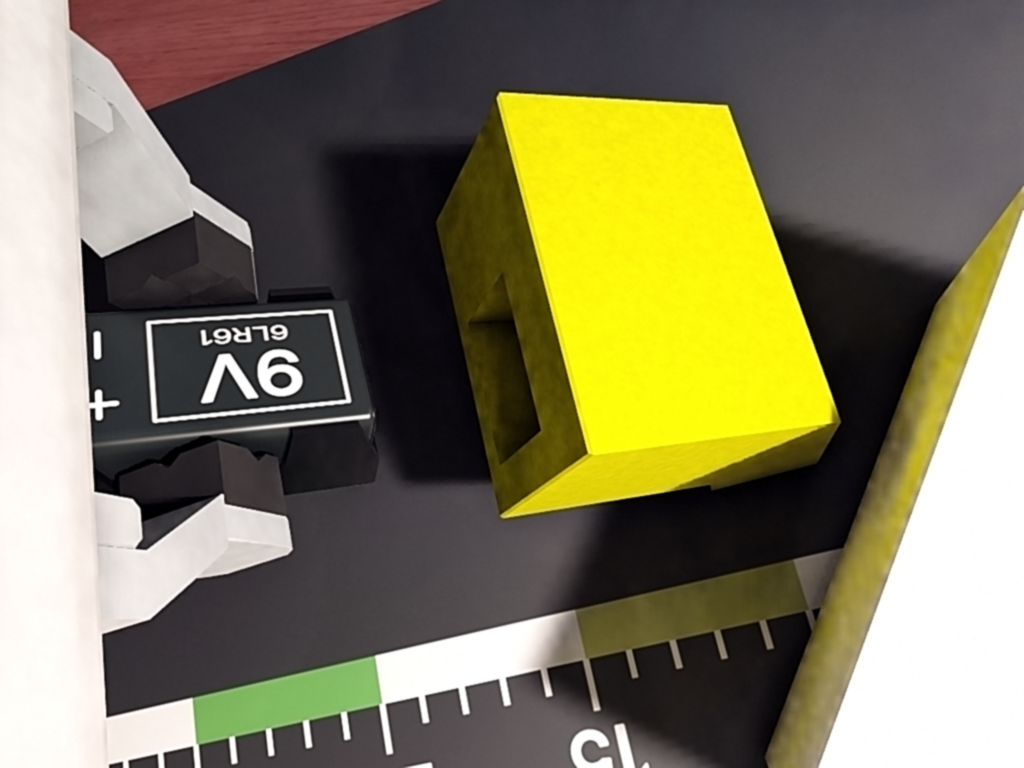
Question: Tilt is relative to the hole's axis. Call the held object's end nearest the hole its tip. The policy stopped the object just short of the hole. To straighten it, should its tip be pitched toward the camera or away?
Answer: Its tip should be pitched away from the camera.
